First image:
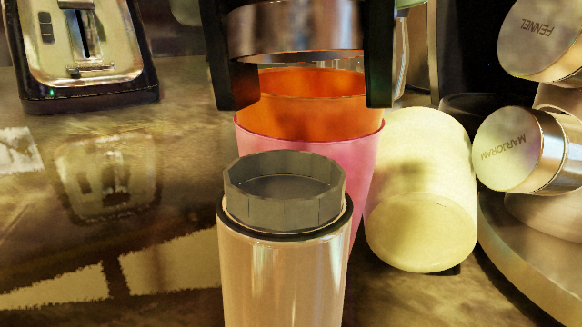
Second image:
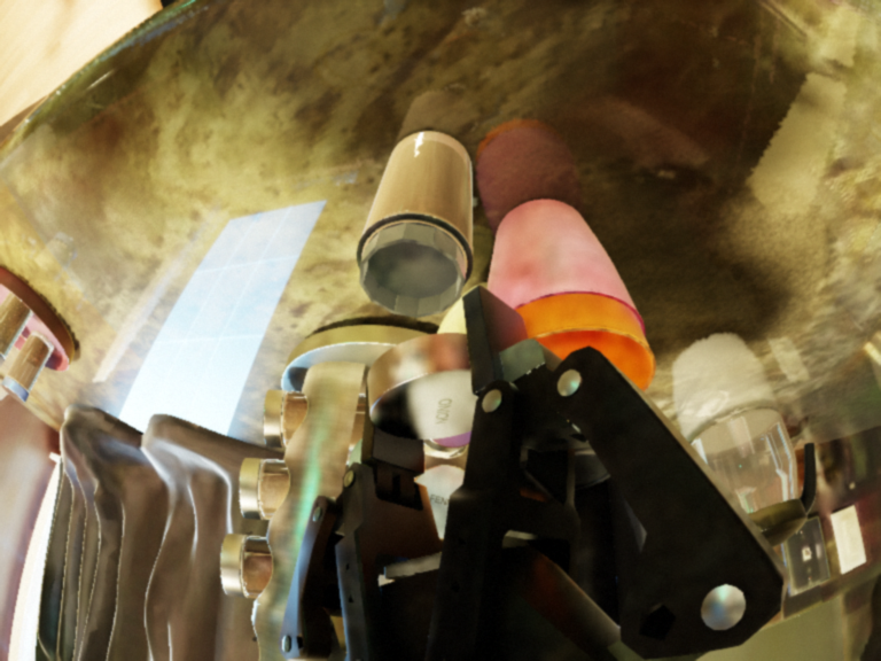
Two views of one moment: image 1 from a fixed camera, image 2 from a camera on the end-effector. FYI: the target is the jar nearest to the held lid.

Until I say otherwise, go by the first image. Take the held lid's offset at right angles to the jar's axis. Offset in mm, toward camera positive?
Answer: -14 mm
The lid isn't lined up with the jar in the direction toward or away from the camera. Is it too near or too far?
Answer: Too far
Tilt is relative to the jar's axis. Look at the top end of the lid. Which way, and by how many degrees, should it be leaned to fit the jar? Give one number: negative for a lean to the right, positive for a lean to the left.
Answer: -4°
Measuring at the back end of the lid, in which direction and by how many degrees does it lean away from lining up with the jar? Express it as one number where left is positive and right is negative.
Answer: +4°
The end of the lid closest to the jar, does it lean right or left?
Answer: It leans right.
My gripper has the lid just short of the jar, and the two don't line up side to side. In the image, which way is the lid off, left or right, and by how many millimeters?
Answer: Right, 4 mm
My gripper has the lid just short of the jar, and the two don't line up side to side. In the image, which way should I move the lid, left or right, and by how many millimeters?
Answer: Left, 4 mm
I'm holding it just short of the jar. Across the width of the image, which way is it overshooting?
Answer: To the right.
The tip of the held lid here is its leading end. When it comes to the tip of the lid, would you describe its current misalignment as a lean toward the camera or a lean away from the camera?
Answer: Toward
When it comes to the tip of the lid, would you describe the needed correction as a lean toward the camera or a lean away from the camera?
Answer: Away
